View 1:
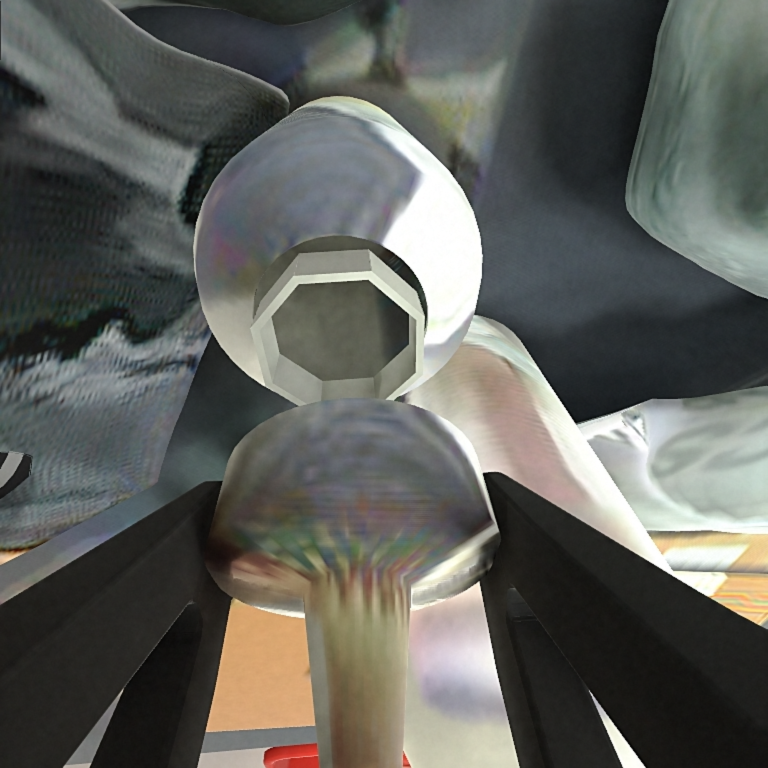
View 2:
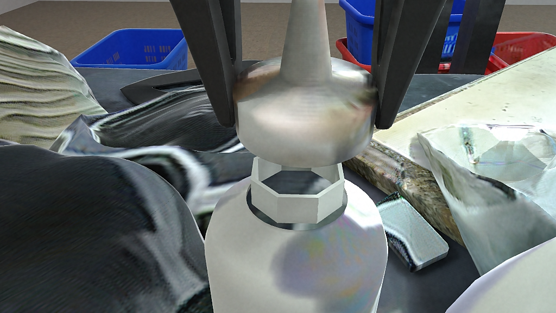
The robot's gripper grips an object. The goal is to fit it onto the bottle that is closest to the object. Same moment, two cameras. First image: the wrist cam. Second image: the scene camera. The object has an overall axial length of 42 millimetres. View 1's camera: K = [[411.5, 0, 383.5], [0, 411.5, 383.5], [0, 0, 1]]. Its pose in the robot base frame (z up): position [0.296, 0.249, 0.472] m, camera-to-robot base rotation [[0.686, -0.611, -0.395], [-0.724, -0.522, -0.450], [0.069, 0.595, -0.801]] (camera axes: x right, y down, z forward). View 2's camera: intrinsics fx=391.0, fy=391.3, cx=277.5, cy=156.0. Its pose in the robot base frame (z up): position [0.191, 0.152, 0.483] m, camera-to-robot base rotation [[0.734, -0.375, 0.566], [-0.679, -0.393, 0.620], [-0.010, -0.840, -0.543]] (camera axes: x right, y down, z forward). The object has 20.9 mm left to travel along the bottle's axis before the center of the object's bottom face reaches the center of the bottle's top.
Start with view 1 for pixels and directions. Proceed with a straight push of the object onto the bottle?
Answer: Not yet. Swing the object's back end 5° toward the camera, pivoting on its leading end. Shift the object 2.3 mm left and 9.9 mm toward the camera. Then push it straight on.
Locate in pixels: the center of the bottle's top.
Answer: [341, 353]
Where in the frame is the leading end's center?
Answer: [355, 482]
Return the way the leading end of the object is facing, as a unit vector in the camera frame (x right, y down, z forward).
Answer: [-0.07, -0.67, 0.74]
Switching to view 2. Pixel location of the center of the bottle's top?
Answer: [297, 168]
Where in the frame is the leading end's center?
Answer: [303, 126]
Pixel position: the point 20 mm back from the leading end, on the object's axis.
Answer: [306, 58]
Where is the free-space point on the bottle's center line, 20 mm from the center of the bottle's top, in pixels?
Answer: [298, 113]
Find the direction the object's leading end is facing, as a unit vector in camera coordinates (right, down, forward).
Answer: [0.01, 0.79, 0.62]
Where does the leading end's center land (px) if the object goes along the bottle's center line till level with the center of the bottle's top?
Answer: [302, 187]
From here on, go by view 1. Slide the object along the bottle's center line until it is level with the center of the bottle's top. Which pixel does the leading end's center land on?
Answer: [353, 396]
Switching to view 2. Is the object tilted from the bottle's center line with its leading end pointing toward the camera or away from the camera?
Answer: Away
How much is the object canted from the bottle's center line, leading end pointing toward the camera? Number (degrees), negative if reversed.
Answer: -5
